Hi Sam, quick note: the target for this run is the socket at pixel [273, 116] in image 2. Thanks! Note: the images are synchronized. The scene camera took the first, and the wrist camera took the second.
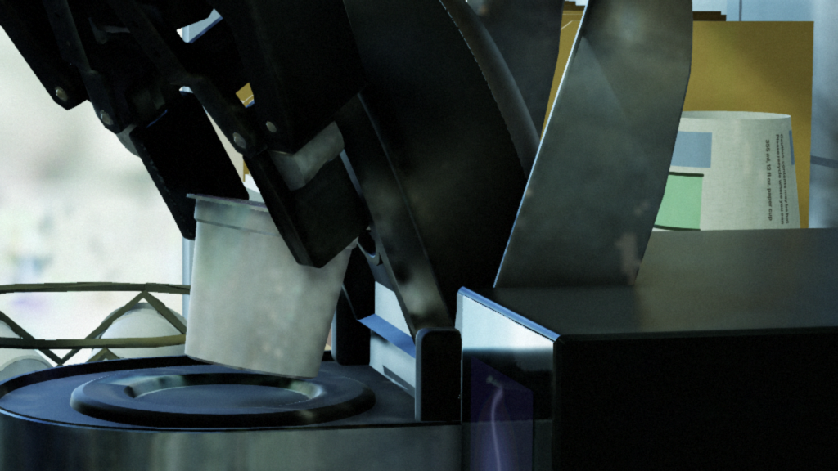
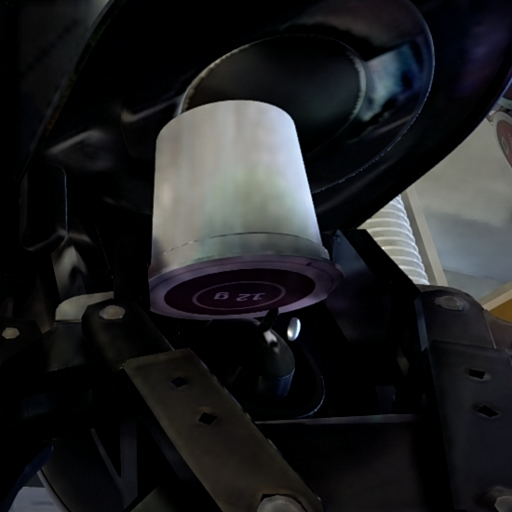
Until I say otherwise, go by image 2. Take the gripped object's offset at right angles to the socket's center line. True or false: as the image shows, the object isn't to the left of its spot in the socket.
False
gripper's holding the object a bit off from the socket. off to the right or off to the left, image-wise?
to the left
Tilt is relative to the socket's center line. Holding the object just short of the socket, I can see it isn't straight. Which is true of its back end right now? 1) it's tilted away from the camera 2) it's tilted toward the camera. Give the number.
1
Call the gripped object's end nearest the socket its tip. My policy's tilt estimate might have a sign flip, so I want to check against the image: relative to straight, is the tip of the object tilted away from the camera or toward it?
The tip is tilted toward the camera.
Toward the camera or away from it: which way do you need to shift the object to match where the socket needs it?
Away
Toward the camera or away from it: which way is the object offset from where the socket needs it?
Toward
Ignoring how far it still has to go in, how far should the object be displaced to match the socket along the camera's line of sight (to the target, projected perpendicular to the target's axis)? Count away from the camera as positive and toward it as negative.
+6.0 mm
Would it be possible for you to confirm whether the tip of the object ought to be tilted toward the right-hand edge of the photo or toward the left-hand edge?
It ought to be tilted toward the left-hand edge.
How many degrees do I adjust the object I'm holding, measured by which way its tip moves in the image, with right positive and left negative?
-5°
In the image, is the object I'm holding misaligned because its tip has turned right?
Yes
